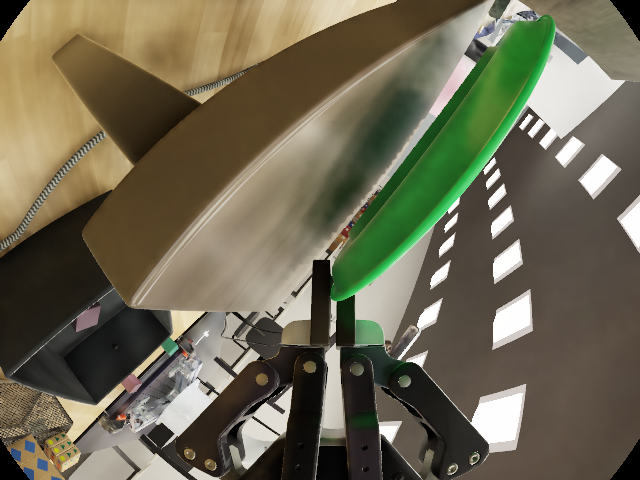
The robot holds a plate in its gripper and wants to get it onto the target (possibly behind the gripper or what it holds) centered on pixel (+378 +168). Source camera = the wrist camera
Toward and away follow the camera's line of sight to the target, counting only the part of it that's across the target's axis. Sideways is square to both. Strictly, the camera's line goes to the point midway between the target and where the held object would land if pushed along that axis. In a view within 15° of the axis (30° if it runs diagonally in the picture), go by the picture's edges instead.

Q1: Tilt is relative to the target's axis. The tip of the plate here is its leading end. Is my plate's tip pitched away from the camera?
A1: No.
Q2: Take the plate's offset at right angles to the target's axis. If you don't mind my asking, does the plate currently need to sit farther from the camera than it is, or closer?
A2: farther
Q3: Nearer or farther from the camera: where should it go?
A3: farther
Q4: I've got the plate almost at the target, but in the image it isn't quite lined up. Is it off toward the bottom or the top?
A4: top
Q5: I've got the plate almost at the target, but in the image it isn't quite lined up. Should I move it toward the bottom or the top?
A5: bottom
